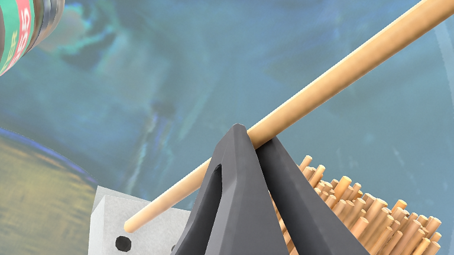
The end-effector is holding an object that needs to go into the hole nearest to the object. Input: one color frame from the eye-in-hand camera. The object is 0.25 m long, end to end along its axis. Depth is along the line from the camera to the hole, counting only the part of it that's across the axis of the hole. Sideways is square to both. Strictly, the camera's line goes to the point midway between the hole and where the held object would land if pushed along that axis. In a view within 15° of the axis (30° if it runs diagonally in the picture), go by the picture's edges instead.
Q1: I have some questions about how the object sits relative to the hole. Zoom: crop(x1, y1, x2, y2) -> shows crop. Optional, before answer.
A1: crop(70, 155, 170, 255)
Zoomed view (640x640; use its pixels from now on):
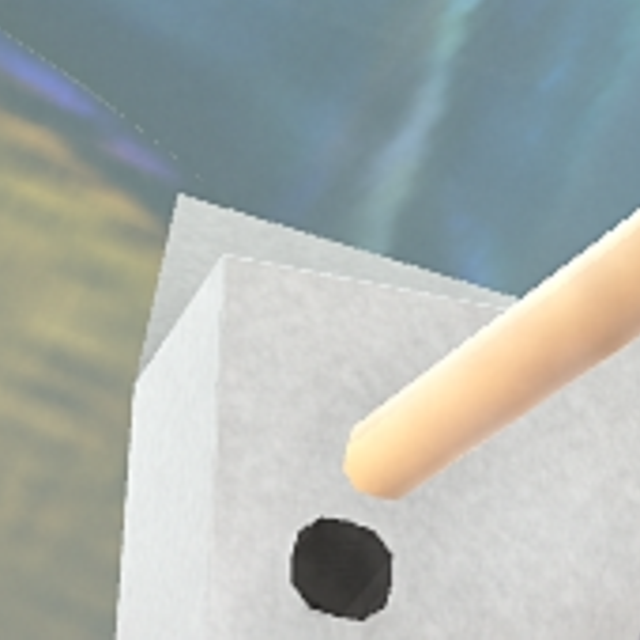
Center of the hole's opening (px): (342, 568)
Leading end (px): (382, 459)
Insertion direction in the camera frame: [-0.51, 0.61, 0.61]
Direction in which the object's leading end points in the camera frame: [-0.46, 0.38, 0.80]
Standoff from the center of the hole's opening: 16.5 mm
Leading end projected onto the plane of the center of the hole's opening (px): (312, 546)
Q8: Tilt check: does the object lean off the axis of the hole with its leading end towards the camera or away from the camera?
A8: Away
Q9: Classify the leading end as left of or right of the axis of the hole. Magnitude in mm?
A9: Left, 3.3 mm
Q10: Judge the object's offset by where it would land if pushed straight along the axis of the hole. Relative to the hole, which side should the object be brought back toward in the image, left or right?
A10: Right
